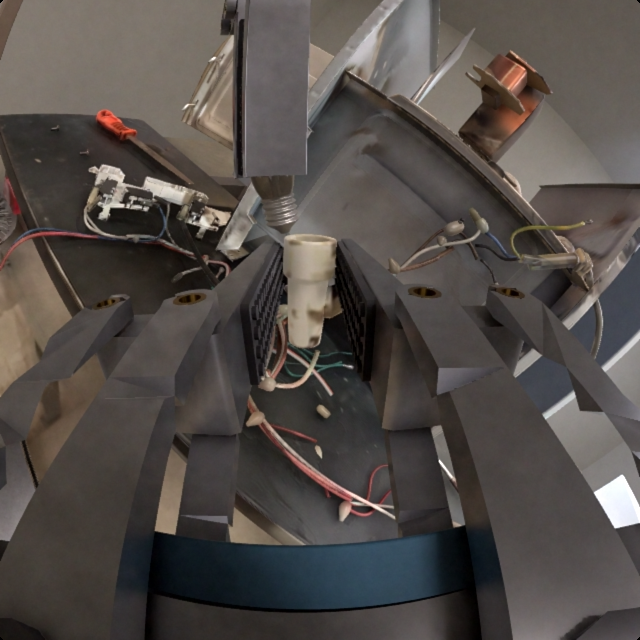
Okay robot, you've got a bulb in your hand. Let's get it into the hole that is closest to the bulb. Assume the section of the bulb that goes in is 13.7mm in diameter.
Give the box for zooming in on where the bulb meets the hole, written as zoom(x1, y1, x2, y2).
zoom(190, 140, 340, 290)
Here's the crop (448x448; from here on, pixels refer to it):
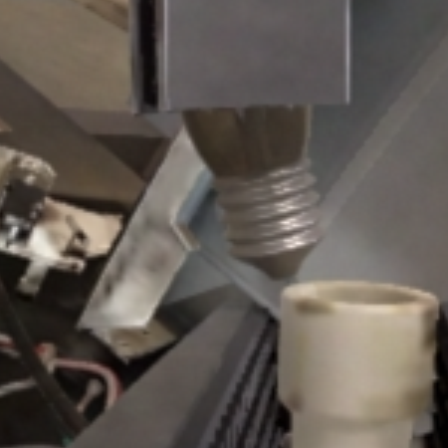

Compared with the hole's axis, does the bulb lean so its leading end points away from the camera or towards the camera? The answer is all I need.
away

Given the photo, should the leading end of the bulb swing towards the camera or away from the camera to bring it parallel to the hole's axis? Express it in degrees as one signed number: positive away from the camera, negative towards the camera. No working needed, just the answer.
-5

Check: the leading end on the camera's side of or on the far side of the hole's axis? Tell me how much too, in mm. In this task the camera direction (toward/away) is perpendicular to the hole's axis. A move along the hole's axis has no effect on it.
Can't tell exactly from this view: somewhere between 5.0 mm to the camera's side and 6.0 mm to the far side. I'd look again from closer, or from another side.

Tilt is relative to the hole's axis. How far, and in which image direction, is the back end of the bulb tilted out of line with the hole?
15° to the left

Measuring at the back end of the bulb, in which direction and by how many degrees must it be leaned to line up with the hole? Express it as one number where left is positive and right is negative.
-15°

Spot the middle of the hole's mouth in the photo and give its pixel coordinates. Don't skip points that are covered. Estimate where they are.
x=360, y=292

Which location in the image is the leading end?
x=285, y=276

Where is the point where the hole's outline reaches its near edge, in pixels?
x=362, y=303

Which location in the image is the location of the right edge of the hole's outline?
x=416, y=296

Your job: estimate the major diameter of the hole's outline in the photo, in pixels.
113 px

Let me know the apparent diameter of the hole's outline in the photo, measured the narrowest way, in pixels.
19 px

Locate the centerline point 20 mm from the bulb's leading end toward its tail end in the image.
x=252, y=135

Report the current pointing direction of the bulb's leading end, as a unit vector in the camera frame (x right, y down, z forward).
[0.18, 0.84, 0.51]

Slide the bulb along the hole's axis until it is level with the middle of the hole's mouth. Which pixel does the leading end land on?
x=284, y=288

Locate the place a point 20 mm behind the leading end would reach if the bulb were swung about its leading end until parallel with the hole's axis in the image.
x=292, y=131
